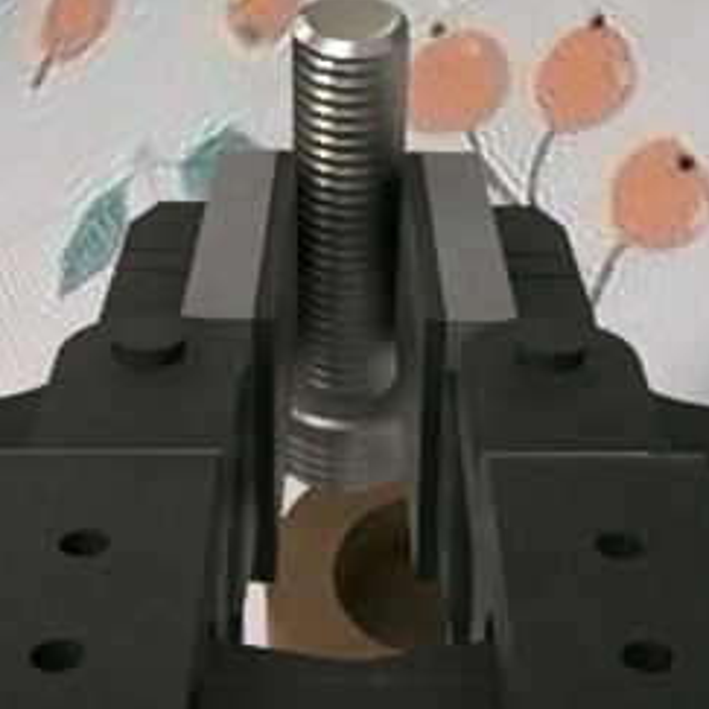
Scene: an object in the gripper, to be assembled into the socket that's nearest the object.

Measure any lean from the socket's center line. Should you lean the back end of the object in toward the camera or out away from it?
toward
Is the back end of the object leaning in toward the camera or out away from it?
away
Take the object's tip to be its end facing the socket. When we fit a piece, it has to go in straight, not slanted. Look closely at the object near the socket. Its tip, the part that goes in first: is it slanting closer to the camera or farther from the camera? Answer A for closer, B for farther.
A
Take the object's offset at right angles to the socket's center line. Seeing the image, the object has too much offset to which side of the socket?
The left
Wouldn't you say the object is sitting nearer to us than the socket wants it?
Yes
